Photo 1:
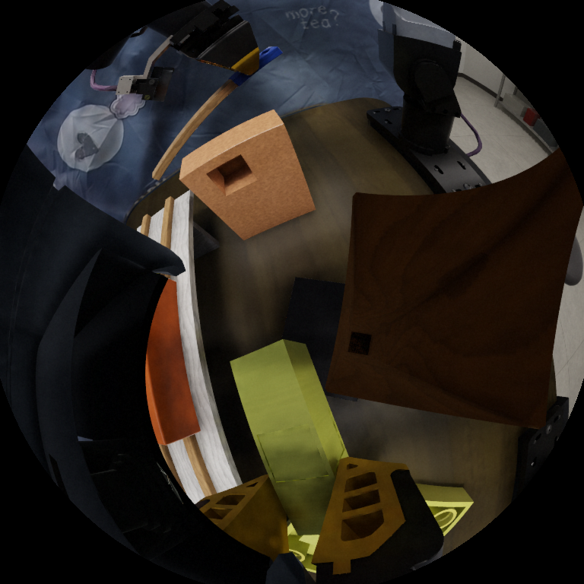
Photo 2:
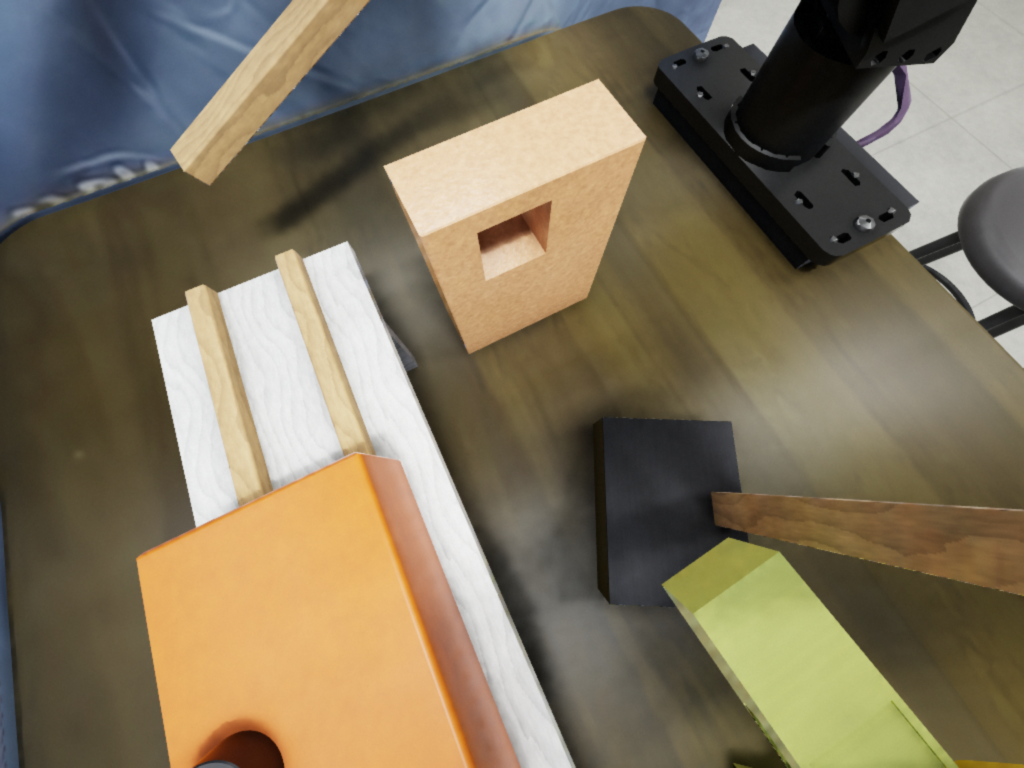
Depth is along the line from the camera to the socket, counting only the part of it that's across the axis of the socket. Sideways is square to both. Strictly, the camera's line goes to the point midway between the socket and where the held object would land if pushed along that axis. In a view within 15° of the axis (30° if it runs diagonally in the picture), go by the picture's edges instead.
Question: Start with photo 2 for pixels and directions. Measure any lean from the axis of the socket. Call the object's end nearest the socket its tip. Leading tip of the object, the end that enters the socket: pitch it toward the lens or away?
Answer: Toward the lens

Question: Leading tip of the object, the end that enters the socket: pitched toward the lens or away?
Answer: Away

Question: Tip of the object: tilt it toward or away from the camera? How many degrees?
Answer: Toward, 3°

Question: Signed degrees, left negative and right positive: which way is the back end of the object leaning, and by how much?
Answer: +7°

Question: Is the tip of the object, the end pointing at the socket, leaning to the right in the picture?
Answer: No
